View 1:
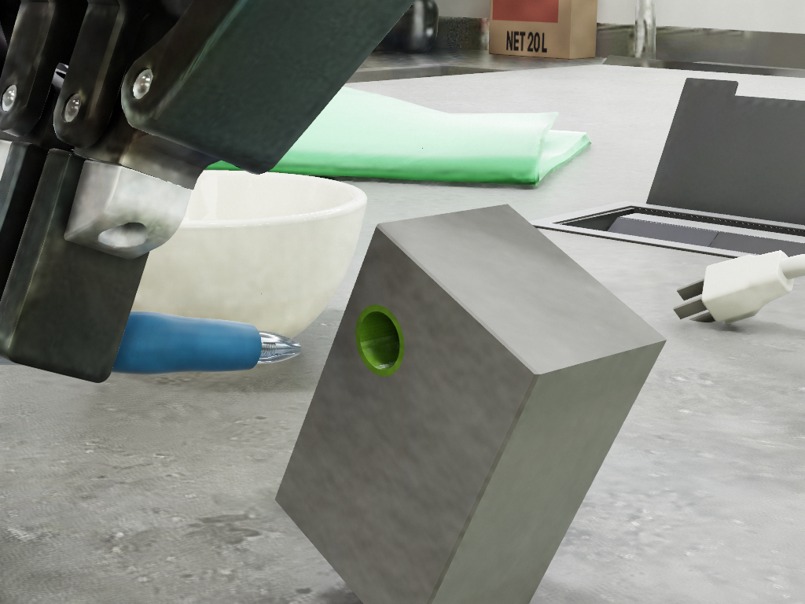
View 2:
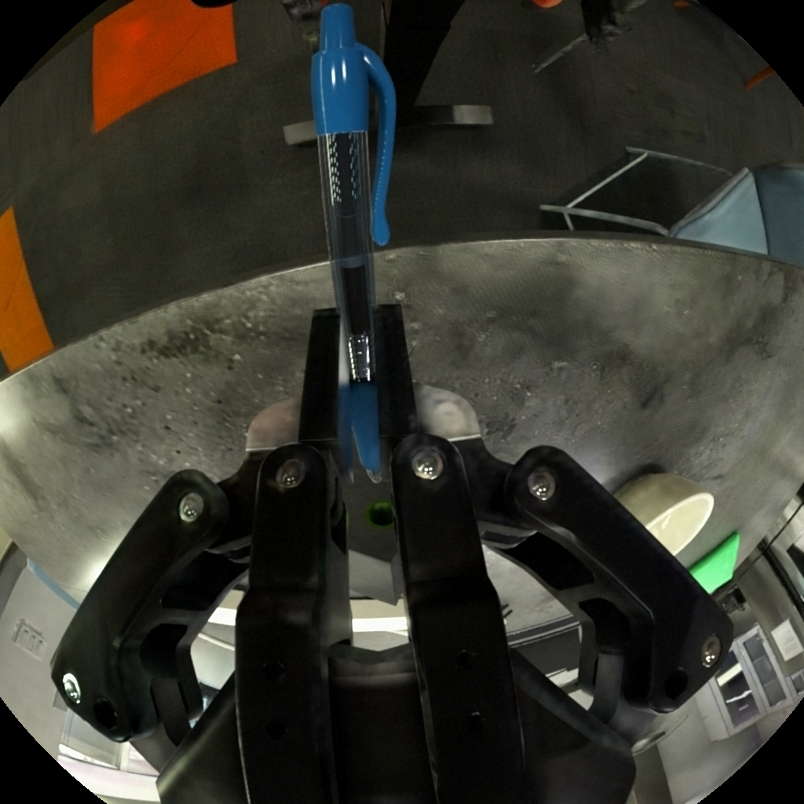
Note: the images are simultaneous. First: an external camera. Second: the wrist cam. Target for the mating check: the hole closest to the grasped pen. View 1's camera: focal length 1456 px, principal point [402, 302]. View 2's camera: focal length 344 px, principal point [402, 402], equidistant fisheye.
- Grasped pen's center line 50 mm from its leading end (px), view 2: [365, 380]
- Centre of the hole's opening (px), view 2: [383, 514]
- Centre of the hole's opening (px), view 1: [379, 340]
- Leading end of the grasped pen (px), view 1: [296, 348]
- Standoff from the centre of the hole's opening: 24 mm
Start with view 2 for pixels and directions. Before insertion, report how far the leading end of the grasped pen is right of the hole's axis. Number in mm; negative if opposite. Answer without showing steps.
-1
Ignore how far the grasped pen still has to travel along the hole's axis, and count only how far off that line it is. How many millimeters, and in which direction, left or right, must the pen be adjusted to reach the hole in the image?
1 mm, right
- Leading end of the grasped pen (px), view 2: [377, 480]
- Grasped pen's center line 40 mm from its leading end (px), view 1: [136, 342]
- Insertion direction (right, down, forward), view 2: [0.04, 0.84, 0.54]
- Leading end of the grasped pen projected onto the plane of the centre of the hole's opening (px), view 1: [381, 329]
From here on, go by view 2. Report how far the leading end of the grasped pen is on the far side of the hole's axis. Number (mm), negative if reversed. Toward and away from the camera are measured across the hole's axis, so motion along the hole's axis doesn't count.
-3
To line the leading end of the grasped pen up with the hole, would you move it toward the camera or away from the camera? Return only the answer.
Away
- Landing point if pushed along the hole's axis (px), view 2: [382, 518]
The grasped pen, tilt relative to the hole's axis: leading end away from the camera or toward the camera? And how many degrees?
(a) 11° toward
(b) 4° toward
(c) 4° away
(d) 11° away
d
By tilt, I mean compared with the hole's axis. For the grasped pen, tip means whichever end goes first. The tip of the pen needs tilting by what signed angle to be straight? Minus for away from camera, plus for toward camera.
+11°
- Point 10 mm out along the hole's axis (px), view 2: [381, 499]
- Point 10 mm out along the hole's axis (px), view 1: [345, 348]
